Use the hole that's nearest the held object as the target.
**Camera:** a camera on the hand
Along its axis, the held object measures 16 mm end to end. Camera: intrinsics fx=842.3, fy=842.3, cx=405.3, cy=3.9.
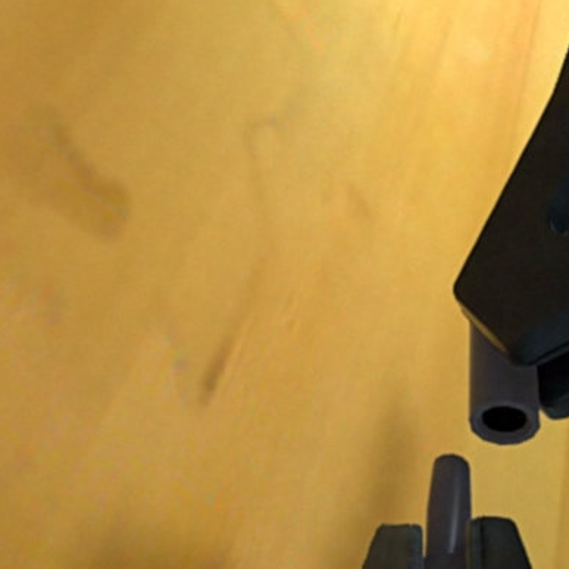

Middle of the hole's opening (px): x=504, y=422
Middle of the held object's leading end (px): x=451, y=467
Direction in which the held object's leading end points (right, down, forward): [0.09, -0.38, 0.92]

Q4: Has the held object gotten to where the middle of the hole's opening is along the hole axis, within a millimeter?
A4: No
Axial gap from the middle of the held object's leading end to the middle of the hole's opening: 3.2 mm
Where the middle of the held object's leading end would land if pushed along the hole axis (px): x=452, y=442

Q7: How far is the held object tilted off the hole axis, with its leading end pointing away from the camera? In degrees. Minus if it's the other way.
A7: 6

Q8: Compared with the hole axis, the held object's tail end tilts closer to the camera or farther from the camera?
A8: Closer

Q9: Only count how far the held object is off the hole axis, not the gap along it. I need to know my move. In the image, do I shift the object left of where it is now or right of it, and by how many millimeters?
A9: Right of it, 6.2 mm

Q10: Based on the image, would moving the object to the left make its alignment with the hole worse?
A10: Yes

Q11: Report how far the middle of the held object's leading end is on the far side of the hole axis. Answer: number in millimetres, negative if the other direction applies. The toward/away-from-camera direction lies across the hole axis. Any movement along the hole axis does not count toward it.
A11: 4.3

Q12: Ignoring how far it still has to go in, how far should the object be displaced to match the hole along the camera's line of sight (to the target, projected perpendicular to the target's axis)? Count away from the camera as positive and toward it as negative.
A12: -4.3 mm
